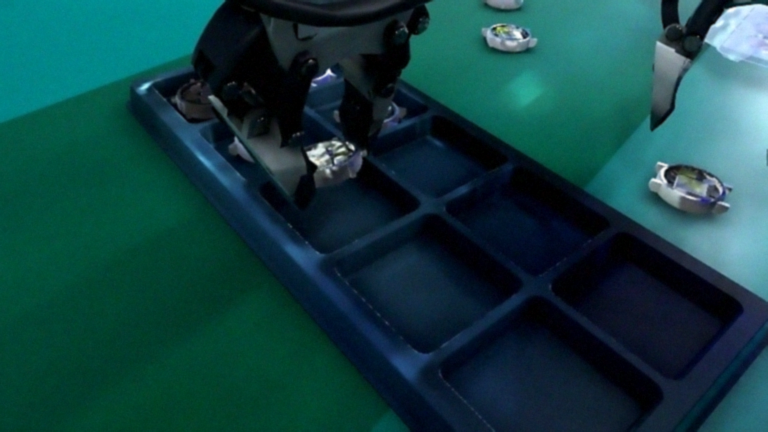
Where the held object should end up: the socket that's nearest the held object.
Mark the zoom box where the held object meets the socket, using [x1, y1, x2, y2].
[200, 20, 480, 300]
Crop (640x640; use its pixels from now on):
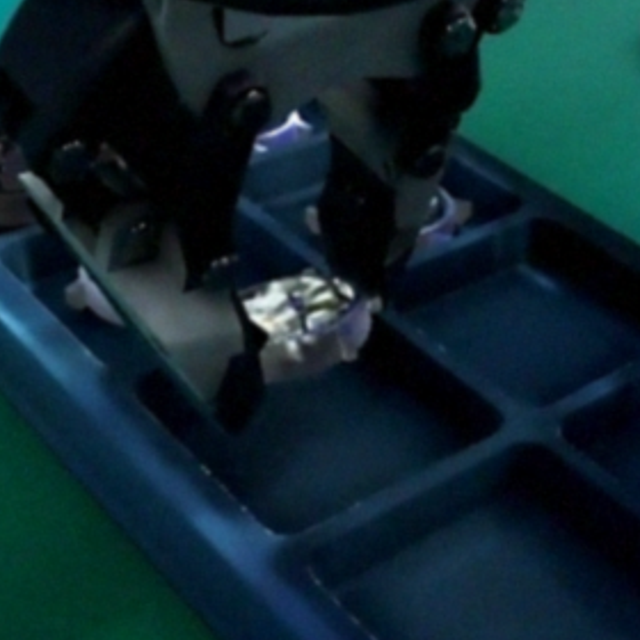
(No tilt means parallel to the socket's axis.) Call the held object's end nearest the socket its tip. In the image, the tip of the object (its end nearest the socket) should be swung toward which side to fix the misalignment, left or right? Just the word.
left
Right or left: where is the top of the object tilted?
left
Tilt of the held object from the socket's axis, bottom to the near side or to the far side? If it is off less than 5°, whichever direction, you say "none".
Near side
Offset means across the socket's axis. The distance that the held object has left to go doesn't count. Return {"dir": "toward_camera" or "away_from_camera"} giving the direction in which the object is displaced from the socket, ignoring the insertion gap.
{"dir": "away_from_camera"}
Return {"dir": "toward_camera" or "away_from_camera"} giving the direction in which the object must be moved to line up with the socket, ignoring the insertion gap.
{"dir": "toward_camera"}
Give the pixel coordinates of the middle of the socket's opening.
[317, 403]
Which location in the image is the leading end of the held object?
[291, 347]
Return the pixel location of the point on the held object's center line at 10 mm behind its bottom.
[281, 306]
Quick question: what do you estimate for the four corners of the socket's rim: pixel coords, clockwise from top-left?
[121, 383], [346, 292], [514, 422], [280, 543]
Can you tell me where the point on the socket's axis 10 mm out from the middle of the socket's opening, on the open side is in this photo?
[317, 367]
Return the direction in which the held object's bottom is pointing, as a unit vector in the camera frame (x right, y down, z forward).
[0.18, 0.85, 0.50]
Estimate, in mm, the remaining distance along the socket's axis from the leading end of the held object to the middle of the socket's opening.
9 mm
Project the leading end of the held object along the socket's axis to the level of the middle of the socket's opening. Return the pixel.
[292, 377]
